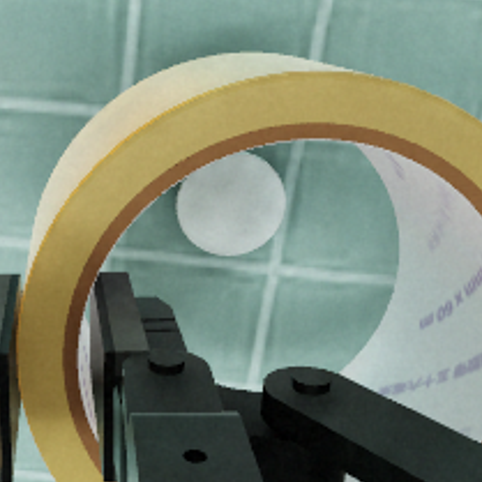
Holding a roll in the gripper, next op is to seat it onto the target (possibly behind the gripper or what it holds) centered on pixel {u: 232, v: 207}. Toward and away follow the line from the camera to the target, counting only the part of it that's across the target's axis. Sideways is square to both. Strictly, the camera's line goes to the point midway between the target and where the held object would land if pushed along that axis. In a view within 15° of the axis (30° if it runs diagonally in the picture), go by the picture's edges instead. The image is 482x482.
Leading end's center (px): [237, 265]
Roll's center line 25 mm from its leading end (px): [260, 301]
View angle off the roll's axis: 20 deg
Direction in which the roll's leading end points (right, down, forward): [0.00, -0.29, 0.96]
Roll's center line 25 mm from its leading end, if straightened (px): [255, 311]
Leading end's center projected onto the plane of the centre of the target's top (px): [218, 217]

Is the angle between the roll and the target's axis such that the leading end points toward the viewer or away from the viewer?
Away

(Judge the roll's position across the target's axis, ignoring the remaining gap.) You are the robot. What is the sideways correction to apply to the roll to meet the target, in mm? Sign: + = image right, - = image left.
+4.4 mm
